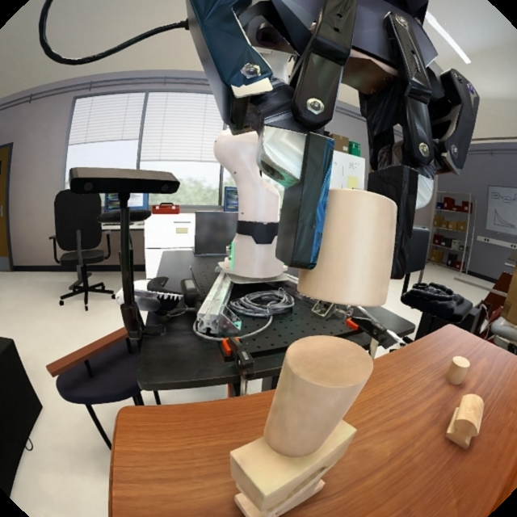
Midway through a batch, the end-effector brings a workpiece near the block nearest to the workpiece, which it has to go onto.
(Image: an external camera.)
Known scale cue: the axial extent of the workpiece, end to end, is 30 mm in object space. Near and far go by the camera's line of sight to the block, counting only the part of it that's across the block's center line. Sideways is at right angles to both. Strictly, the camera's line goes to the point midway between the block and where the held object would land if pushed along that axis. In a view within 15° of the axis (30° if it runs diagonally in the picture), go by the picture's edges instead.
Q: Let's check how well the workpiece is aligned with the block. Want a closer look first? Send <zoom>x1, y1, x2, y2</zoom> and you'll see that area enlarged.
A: <zoom>200, 140, 460, 400</zoom>
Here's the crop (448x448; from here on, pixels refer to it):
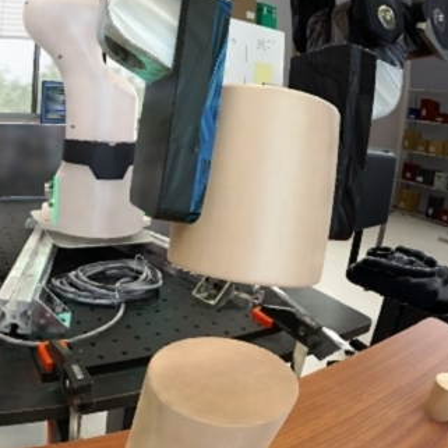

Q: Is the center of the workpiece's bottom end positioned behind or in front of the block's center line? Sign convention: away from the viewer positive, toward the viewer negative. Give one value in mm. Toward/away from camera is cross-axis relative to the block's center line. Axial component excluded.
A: +0.6

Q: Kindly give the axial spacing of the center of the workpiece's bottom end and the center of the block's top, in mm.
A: 22.3

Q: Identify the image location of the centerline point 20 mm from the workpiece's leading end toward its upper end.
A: [258, 160]

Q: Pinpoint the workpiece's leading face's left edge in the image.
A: [167, 257]

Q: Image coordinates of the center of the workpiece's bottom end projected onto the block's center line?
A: [245, 271]

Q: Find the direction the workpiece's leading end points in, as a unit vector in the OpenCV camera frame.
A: [-0.12, 0.99, 0.04]

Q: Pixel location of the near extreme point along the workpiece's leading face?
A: [241, 284]

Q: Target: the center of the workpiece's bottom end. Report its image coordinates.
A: [243, 269]

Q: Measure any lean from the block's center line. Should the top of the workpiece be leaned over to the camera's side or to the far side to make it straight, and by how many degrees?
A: To the camera's side, 11 degrees.

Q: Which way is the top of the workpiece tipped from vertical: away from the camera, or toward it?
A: away

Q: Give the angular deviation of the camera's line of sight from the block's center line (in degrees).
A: 56

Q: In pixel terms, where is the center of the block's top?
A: [224, 373]
